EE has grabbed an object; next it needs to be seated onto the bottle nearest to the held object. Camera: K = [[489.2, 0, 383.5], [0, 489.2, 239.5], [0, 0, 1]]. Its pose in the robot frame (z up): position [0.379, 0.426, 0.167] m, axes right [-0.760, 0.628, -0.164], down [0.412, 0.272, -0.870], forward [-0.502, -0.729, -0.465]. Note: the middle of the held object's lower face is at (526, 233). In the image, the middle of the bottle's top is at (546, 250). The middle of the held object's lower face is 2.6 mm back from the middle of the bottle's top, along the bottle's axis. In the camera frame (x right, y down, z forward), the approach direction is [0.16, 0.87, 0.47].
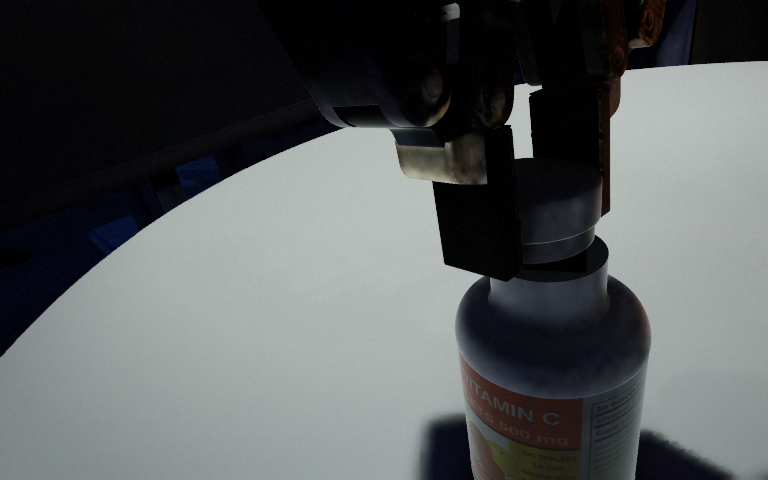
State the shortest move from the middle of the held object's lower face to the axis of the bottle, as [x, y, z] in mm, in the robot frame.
[0.9, 7.2, 0.0]
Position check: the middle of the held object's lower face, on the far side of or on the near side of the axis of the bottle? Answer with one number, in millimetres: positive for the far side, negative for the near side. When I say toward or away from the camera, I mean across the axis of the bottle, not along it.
+5.0
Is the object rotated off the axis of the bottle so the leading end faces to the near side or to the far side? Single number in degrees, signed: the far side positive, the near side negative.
-3
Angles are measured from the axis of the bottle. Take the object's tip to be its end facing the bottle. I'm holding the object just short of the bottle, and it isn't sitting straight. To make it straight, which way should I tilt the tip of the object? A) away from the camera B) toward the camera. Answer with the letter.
A
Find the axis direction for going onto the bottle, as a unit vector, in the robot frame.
[0.00, 0.00, -1.00]
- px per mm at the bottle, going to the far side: 1.8
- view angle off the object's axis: 65°
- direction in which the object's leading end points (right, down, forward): [0.15, 0.90, 0.41]
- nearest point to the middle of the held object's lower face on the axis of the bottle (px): (546, 242)
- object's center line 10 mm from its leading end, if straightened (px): (525, 202)
